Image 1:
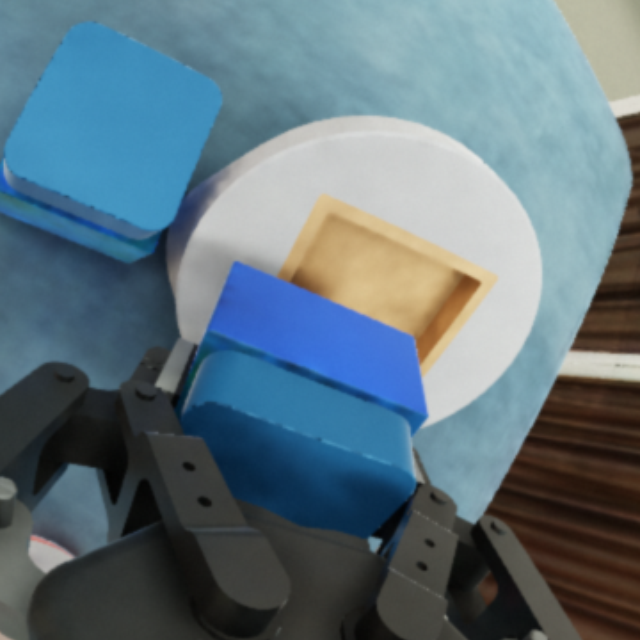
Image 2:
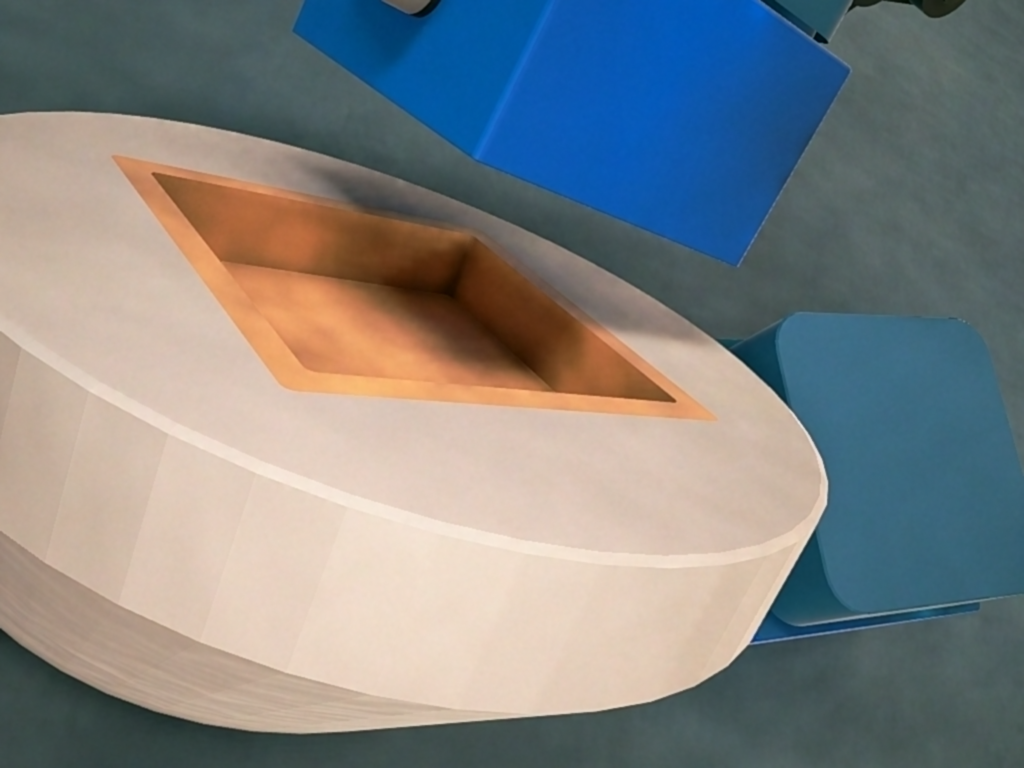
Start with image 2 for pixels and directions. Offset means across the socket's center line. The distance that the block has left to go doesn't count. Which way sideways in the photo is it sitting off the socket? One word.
right

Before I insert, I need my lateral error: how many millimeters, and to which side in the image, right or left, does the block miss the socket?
7.9 mm, right

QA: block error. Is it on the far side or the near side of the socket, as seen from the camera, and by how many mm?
Far side, 28.4 mm

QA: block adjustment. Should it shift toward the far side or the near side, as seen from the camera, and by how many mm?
Near side, 28.4 mm

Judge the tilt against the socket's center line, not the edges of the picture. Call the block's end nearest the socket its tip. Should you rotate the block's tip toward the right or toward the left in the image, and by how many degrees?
Toward the right, 5°

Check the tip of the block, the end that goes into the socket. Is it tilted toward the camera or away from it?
Toward the camera

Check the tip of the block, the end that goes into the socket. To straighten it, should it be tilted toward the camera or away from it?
Away from it
